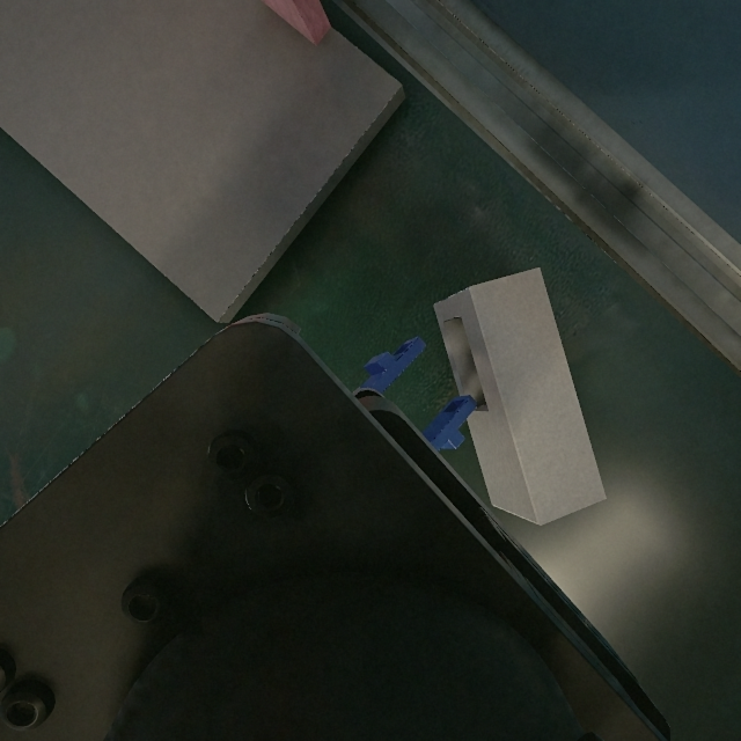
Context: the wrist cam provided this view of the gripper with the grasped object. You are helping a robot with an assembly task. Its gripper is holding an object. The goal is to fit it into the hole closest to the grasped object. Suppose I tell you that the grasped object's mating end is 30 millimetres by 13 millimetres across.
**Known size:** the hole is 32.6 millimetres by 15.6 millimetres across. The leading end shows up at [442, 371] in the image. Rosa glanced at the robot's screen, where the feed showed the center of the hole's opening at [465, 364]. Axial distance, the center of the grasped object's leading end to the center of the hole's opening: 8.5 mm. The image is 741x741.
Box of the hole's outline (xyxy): [443, 315, 488, 411]
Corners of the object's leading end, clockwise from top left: [405, 341], [420, 335], [479, 402], [462, 404]
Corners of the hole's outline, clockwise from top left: [443, 321], [460, 315], [488, 411], [469, 410]
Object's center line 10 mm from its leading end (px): [423, 391]
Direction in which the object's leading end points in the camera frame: [0.66, -0.67, 0.33]
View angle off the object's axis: 65°
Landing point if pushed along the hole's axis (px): [464, 364]
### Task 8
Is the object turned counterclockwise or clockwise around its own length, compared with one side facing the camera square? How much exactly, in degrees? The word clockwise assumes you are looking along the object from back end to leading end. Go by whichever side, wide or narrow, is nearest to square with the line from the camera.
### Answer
15° clockwise
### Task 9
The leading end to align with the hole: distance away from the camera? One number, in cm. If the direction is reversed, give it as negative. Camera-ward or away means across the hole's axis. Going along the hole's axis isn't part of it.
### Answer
-0.01
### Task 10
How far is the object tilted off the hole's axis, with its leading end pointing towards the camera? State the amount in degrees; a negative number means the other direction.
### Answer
-7
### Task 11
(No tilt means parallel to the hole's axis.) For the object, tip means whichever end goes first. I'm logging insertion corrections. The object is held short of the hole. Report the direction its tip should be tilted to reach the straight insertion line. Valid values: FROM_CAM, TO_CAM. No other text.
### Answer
TO_CAM
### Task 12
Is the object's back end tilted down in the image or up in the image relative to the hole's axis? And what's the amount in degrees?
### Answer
27° down
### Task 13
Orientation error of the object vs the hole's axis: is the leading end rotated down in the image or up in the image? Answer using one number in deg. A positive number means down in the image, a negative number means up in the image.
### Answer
-27
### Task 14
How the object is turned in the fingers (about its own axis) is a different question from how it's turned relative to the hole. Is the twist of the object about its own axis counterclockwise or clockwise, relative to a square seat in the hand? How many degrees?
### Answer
1° counterclockwise
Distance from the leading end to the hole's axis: 0.02 cm
